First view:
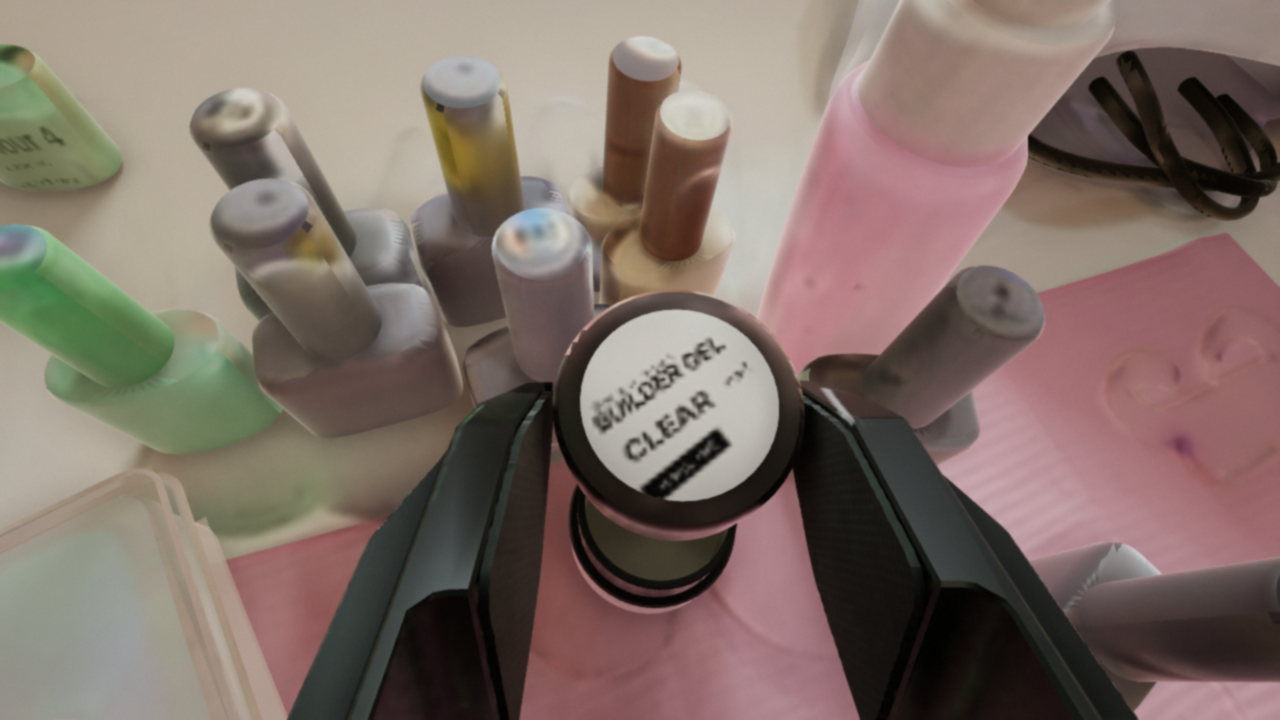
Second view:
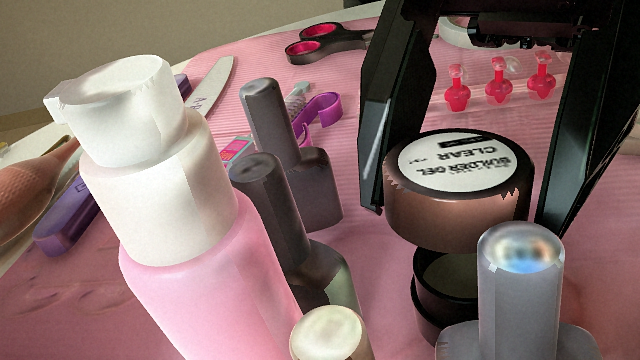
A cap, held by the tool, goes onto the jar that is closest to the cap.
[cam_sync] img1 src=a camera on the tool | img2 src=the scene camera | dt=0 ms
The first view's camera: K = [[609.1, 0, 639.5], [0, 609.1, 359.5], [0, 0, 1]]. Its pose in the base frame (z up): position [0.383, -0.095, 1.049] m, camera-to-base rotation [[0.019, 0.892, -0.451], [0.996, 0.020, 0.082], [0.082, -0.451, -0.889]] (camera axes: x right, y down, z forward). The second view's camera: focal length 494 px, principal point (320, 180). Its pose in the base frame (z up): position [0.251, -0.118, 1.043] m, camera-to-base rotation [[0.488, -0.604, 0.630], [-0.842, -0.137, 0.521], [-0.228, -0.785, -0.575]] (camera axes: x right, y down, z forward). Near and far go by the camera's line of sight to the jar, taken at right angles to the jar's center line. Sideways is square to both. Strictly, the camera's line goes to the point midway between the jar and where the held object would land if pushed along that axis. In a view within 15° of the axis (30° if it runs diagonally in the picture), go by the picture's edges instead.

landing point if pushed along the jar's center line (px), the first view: (656, 471)
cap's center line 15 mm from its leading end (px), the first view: (680, 401)
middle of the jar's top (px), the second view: (466, 259)
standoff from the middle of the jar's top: 26 mm
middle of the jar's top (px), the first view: (658, 503)
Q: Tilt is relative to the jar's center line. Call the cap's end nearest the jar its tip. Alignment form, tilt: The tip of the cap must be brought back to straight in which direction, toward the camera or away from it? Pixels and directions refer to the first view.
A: The tip must be brought back 7° toward the camera.
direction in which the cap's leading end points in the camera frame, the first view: [-0.03, 0.35, 0.94]
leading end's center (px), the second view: (453, 209)
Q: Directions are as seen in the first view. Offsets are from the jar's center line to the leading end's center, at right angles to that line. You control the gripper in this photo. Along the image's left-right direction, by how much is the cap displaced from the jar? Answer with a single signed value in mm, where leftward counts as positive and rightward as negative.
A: +3 mm
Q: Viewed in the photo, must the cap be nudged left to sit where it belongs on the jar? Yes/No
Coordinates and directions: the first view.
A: No
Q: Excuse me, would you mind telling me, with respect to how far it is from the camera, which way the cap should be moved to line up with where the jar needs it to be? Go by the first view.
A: Nearer the camera
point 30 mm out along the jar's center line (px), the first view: (679, 457)
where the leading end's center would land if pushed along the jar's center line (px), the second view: (460, 275)
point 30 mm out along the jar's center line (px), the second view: (459, 183)
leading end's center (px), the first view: (672, 426)
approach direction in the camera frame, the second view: [0.23, 0.79, 0.58]
